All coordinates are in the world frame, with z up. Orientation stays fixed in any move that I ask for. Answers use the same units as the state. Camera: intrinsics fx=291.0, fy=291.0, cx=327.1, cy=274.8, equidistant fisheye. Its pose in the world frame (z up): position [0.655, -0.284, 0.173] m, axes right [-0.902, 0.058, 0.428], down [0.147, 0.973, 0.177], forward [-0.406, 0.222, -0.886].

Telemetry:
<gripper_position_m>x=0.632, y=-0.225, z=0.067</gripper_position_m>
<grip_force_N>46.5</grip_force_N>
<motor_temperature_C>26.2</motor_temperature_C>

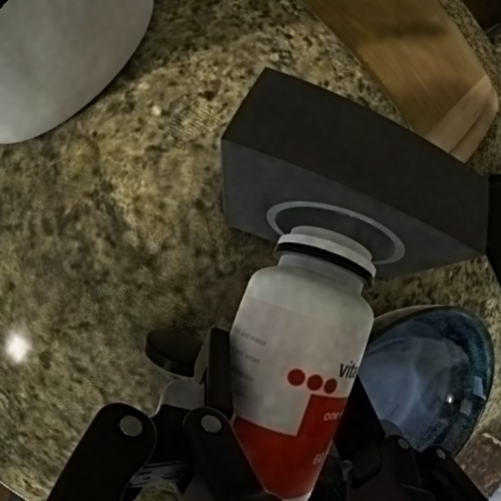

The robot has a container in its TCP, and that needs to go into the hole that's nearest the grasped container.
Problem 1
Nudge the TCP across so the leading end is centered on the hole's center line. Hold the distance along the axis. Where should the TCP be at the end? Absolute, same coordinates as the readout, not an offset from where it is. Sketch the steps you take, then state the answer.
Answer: Now at x=0.632, y=-0.225, z=0.067
Move by x=-0.002, y=0.002, z=-0.003
x: 0.632 - 0.002 = 0.630
y: -0.225 + 0.002 = -0.223
z: 0.067 - 0.003 = 0.064
Final answer: x=0.630, y=-0.223, z=0.064
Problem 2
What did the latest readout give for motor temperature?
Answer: 26.2 C
